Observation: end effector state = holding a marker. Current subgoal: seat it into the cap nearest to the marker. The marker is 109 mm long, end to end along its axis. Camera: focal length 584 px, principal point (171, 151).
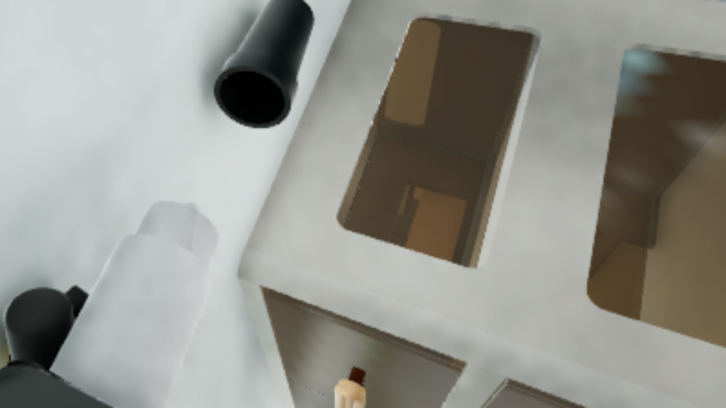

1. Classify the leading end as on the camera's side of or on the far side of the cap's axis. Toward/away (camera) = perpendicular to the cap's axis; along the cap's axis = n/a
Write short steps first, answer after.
Leading end at (192, 204), cap at (251, 98)
Gap along the axis ≈ 34.2 mm
Pushed straight in, it lands at (250, 80)
Its miss has a component of 16.2 px towards the camera
Scale that way ≈ 3.68 px/mm
Offset = 16.2 / 3.68 = 4.4 mm
Final answer: Camera's side

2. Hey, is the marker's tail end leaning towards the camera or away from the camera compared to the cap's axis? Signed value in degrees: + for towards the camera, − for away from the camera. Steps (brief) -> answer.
Leading end at (192, 204)
30 mm back along its center line: (116, 372)
If it were straight, that would be at (114, 371)
The difference has a component of 0.2 px towards the camera
At about 2.59 px/mm, that's 0.2 / 2.59 = 0.1 mm
Its tail end leans asin(0.1 / 30) = 0° that way
Final answer: 0

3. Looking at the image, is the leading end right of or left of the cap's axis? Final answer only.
Left

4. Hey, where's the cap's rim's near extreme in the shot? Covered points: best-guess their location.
(262, 74)

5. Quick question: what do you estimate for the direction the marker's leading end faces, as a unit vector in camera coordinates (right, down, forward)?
[0.36, -0.68, 0.64]

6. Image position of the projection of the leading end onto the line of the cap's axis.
(195, 222)

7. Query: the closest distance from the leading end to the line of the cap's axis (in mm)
4.7
